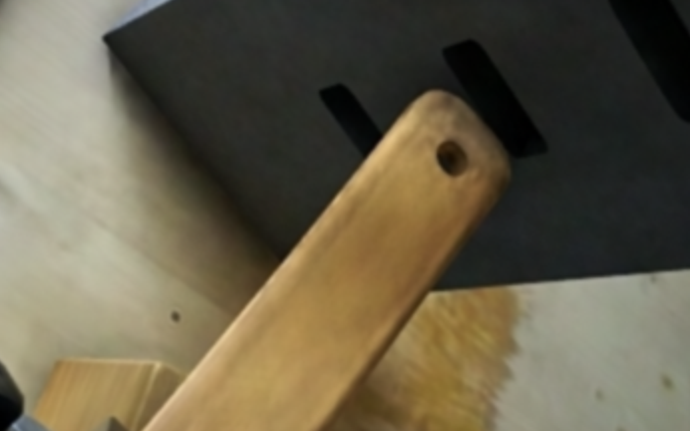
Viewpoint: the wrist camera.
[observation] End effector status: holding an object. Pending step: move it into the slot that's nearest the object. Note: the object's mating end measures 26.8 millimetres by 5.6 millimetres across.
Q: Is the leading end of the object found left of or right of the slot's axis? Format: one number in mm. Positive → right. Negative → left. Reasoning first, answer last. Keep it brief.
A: Leading end at (473, 126), slot at (495, 101)
Gap along the axis ≈ 9.3 mm
Pushed straight in, it lands at (491, 100)
Its miss has a component of 3.1 px left
Scale that way ≈ 4.52 px/mm
Offset = 3.1 / 4.52 = 0.7 mm
So: -0.7

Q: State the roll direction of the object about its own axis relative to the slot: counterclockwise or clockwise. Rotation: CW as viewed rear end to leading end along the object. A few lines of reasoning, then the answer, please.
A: Across its leading end, its midline runs from (442, 92) to (504, 159)
Matched to the slot, that would run from (451, 88) to (495, 162)
So it's rolled about 15° counterclockwise
So: counterclockwise

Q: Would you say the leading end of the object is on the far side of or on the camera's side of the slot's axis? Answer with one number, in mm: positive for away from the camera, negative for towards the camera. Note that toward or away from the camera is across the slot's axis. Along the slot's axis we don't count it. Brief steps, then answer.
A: Leading end at (473, 126), slot at (495, 101)
Gap along the axis ≈ 9.3 mm
Pushed straight in, it lands at (491, 100)
Its miss has a component of 1.2 px away from the camera
Scale that way ≈ 3.14 px/mm
Offset = 1.2 / 3.14 = 0.4 mm
So: 0.4

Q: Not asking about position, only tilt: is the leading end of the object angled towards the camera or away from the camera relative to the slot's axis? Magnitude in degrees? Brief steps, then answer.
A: If it were straight, the object would be seen about 48° from end-on
It's seen about 41° from end-on
Its rear end leans 48 - 41 = 7° towards the camera, so its leading end points away from the camera
So: away, 7°
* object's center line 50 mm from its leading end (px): (362, 265)
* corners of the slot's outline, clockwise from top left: (437, 50), (476, 36), (552, 151), (512, 160)
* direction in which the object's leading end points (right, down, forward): [0.55, -0.55, 0.63]
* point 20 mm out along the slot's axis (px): (455, 157)
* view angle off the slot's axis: 46°
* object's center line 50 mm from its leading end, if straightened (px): (361, 286)
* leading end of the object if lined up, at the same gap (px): (477, 126)
